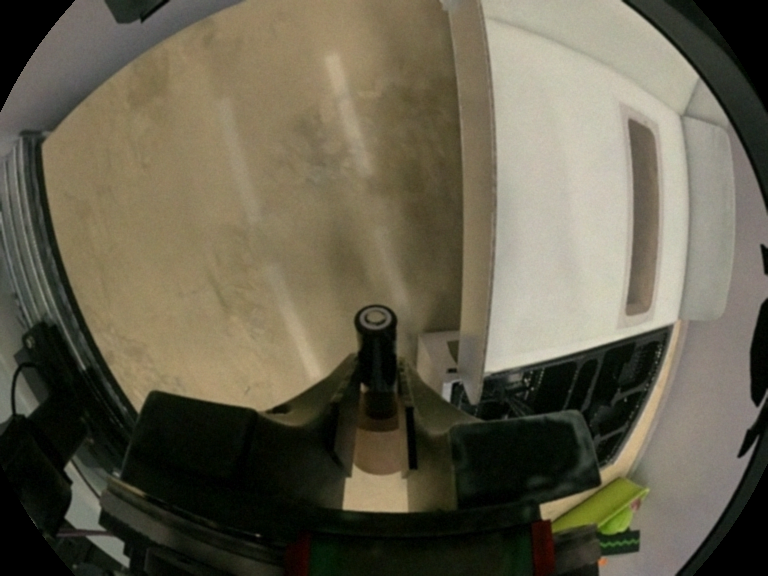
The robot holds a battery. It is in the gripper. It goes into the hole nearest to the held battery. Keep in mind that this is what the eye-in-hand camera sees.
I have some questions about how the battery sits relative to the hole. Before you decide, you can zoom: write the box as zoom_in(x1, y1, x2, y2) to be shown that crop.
zoom_in(300, 280, 480, 460)
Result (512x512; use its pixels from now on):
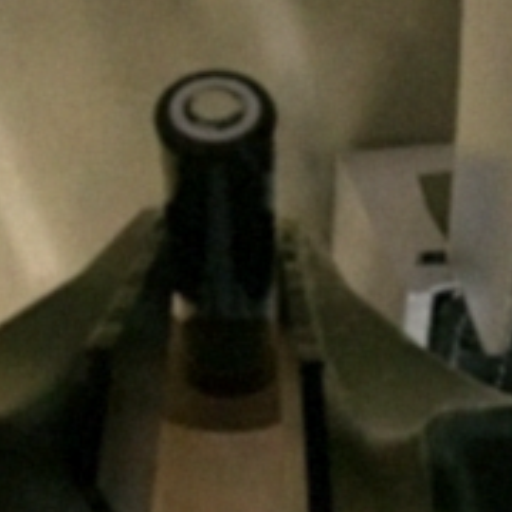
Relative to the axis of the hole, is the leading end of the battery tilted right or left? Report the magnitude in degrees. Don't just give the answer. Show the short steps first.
Leading end at (226,338)
50 mm back along its center line: (219,177)
If it were straight, that would be at (221,115)
The difference has a component of 3.3 px left
At about 5.98 px/mm, that's 3.3 / 5.98 = 0.6 mm
Its back end leans asin(0.6 / 50) = 1° that way, so its leading end points right
Answer: 1° right
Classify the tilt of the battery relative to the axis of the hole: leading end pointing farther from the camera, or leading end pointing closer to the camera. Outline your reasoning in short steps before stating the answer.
If it were straight, the battery would be seen about 51° from end-on
It's seen about 31° from end-on
Its back end leans 51 - 31 = 20° closer to the camera, so its leading end points farther from the camera
Answer: farther
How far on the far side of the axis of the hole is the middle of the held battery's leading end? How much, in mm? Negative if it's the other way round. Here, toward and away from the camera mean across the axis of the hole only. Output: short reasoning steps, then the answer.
Leading end at (226,338), hole at (228,363)
Gap along the axis ≈ 6.3 mm
Pushed straight in, it lands at (227,361)
Its miss has a component of 2.0 px farther from the camera
Scale that way ≈ 3.05 px/mm
Offset = 2.0 / 3.05 = 0.7 mm
Answer: 0.7
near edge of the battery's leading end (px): (227,377)
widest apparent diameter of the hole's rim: 104 px
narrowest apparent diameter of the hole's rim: 66 px
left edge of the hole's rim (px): (175,363)
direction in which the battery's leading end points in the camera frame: [0.01, 0.79, 0.61]
